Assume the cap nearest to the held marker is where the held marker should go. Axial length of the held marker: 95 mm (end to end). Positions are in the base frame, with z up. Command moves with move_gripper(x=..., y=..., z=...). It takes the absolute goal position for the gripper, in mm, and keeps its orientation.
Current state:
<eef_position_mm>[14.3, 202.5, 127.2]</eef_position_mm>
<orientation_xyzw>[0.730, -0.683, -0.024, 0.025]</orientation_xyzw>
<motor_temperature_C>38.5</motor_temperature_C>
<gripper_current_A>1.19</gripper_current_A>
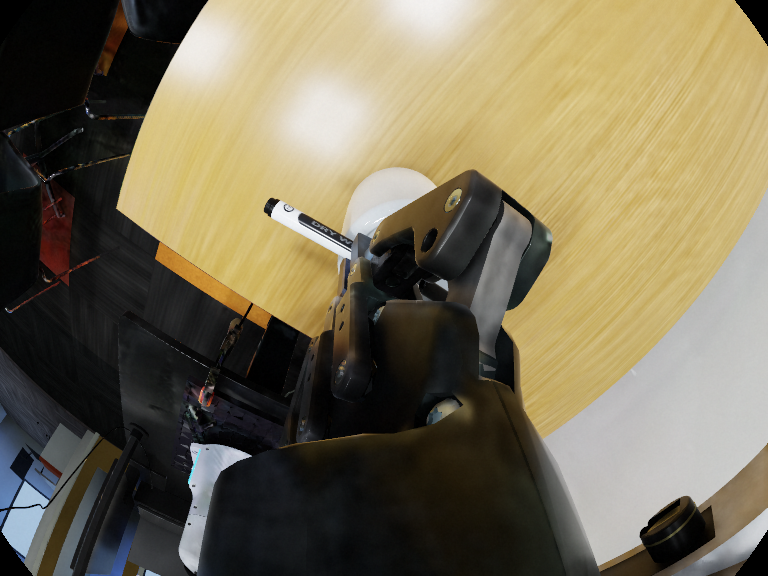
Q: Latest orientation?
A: [0.730, -0.683, -0.024, 0.025]
